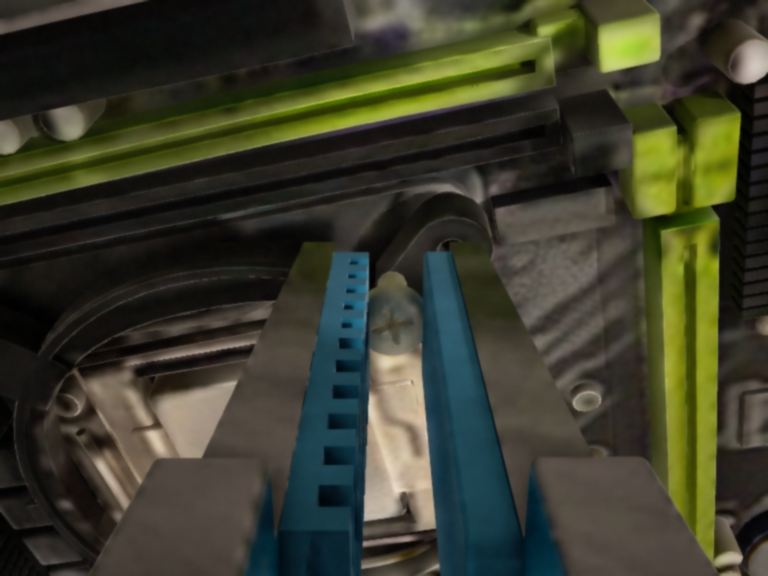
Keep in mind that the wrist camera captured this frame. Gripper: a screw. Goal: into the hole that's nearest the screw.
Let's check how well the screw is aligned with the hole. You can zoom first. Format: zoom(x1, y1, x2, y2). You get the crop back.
zoom(230, 210, 500, 480)
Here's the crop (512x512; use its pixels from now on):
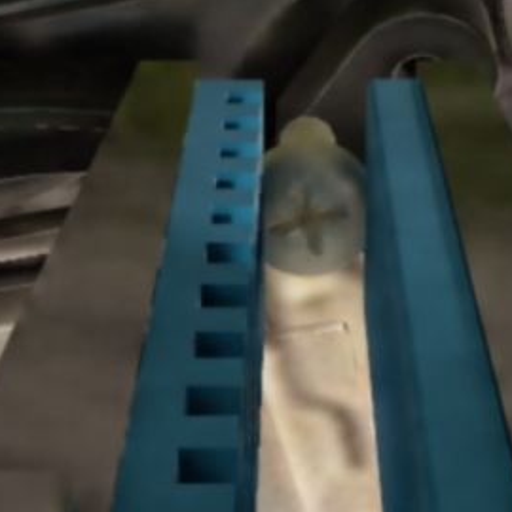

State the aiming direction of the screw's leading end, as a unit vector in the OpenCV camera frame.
[0.01, -0.32, 0.95]

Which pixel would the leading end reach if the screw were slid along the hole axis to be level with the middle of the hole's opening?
(306, 82)

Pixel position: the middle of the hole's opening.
(421, 81)

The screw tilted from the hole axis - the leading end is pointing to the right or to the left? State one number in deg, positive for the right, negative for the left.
-1

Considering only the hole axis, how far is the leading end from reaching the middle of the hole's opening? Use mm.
7.9 mm

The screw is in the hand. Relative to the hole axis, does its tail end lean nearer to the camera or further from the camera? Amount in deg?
16 degrees nearer

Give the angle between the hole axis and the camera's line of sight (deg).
32

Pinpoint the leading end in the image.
(307, 141)

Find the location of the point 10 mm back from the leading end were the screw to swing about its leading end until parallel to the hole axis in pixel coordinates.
(308, 227)

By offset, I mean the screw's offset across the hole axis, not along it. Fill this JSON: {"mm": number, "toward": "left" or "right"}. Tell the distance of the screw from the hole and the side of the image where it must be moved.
{"mm": 8.6, "toward": "right"}

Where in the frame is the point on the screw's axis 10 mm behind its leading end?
(307, 190)
